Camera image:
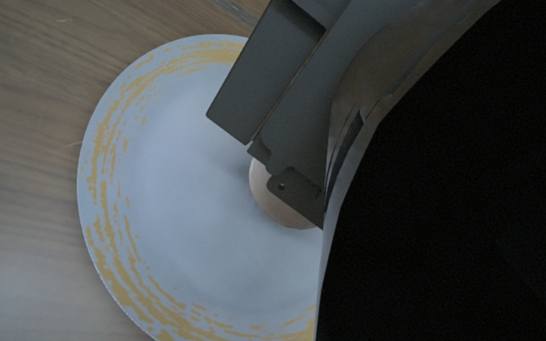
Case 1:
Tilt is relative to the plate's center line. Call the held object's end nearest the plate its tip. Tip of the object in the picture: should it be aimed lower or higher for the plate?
higher
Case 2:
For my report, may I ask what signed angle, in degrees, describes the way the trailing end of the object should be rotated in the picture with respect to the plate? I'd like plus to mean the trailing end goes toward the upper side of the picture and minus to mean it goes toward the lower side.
-11°
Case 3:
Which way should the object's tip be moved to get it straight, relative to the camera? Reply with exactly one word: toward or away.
toward
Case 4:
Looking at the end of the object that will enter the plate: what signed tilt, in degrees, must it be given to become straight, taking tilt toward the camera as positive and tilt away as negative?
3°
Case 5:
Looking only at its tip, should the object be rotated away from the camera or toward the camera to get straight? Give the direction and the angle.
Toward the camera, 3°
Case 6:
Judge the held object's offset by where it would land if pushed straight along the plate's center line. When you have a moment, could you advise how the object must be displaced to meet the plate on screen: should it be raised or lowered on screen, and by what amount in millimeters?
Raised, 9.3 mm
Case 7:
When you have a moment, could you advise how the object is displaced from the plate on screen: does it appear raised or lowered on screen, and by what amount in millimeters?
Lowered, 9.3 mm
